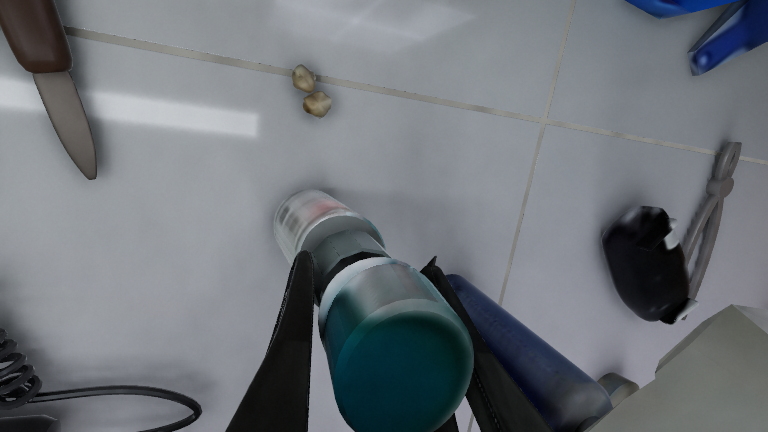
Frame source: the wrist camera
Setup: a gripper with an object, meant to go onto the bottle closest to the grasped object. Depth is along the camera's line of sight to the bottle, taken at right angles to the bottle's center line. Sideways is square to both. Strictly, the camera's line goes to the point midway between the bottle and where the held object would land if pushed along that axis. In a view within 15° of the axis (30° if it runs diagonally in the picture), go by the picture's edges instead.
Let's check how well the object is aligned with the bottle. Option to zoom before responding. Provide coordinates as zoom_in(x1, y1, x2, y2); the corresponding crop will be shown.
zoom_in(250, 202, 480, 432)
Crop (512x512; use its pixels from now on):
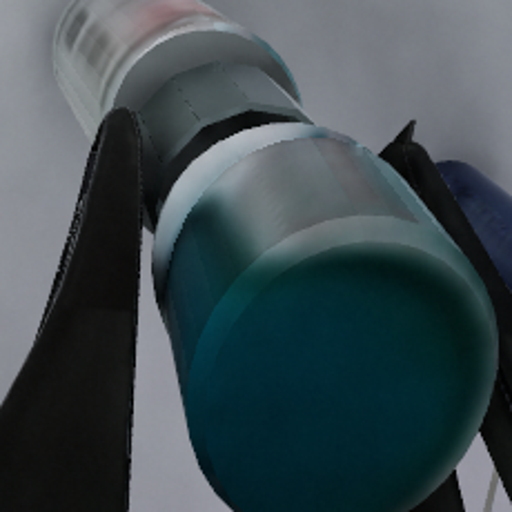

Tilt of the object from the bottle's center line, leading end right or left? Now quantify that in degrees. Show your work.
Leading end at [285, 272]
20 mm back along its center line: [324, 381]
If it were straight, that would be at [346, 373]
The difference has a component of 22.9 px left
At about 9.39 px/mm, that's 22.9 / 9.39 = 2.4 mm
Its back end leans asin(2.4 / 20) = 7° that way, so its leading end points right
=> 7 degrees right

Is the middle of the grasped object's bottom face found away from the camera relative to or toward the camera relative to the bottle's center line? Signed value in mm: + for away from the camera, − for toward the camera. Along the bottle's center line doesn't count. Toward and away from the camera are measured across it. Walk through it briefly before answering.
Leading end at [285, 272], bottle at [249, 196]
Gap along the axis ≈ 19.5 mm
Pushed straight on, it lands at [244, 202]
Its miss has a component of 3.1 px away from the camera
Scale that way ≈ 5.52 px/mm
Offset = 3.1 / 5.52 = 0.6 mm
=> 0.6

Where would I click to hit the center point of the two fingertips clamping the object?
[264, 143]

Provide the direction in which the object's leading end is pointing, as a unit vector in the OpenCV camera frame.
[-0.22, -0.30, 0.93]

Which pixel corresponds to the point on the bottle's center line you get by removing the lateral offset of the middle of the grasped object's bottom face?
[291, 264]

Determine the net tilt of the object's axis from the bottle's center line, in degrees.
7
